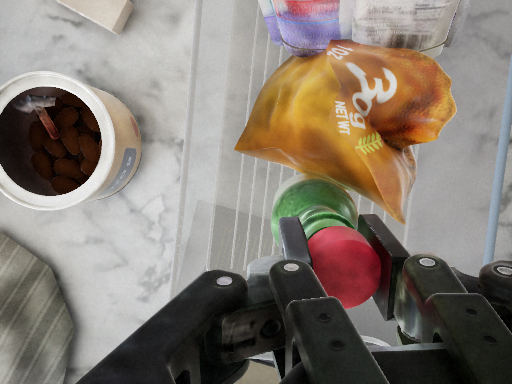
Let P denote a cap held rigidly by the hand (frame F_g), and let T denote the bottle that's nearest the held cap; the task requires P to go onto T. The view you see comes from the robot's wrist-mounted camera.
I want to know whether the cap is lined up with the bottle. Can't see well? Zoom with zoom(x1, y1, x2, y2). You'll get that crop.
zoom(300, 220, 400, 320)
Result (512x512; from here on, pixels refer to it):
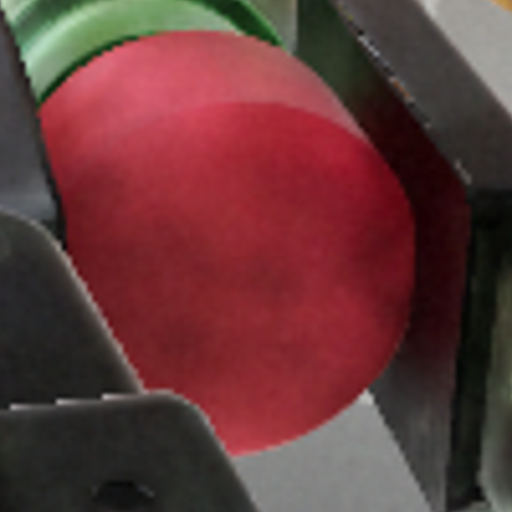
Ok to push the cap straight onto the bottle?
Not yet. Tilt the cap's back end 7° left and 12° up in the image, pivoting on its leading end. Then slide it straight on.
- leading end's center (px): x=182, y=197
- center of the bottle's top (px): x=166, y=183
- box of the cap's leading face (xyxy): [2, 28, 359, 360]
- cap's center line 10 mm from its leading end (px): x=219, y=264
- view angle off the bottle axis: 13°
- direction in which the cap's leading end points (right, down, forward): [-0.07, -0.28, 0.96]
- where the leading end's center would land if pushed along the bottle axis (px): x=171, y=178
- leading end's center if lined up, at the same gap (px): x=176, y=202
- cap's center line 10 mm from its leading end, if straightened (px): x=201, y=231
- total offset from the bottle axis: 0.05 cm
